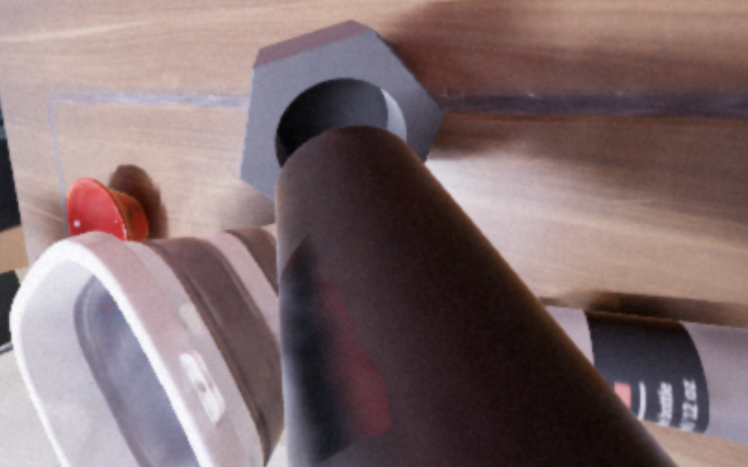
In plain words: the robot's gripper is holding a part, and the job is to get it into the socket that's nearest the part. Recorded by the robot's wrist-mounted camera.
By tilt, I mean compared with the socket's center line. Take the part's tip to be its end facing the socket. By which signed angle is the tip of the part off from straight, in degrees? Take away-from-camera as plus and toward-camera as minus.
-10.6°

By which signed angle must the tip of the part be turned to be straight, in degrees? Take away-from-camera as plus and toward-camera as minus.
+10.6°

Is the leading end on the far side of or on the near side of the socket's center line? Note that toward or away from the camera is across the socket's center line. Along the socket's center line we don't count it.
Far side

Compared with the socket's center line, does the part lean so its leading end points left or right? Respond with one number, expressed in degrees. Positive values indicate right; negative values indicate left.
-1.8

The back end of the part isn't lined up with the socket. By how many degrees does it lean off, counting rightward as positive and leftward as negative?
+1.8°

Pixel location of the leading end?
[347, 185]

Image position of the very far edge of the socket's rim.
[360, 196]

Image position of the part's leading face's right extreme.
[412, 160]

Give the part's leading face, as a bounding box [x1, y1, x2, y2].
[275, 123, 413, 233]

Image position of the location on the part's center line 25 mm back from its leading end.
[361, 221]

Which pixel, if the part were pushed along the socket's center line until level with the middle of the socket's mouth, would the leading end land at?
[337, 155]
